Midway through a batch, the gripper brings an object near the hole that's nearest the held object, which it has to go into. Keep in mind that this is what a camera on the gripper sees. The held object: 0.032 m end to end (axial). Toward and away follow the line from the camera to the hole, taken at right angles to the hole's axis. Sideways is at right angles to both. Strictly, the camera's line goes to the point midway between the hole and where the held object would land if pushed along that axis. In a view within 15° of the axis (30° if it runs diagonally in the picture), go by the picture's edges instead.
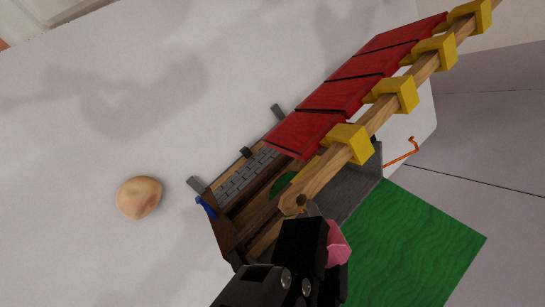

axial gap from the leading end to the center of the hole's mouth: 4.2 mm
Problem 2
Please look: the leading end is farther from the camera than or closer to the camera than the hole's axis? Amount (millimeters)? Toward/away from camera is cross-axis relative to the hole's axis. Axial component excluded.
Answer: farther, 0.4 mm
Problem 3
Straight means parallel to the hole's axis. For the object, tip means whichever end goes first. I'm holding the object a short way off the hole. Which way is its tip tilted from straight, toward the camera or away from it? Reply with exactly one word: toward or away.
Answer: away
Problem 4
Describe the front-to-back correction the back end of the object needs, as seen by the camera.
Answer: Leaning away from the camera
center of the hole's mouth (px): (301, 199)
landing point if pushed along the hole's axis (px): (303, 197)
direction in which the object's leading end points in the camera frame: [-0.13, -0.43, 0.89]
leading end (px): (308, 200)
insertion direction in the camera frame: [-0.44, -0.19, 0.88]
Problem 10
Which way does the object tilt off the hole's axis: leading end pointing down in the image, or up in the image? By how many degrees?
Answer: up, 22°
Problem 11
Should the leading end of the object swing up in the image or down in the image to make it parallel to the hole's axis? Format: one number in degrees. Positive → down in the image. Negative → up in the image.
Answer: 22
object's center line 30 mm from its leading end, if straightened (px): (357, 232)
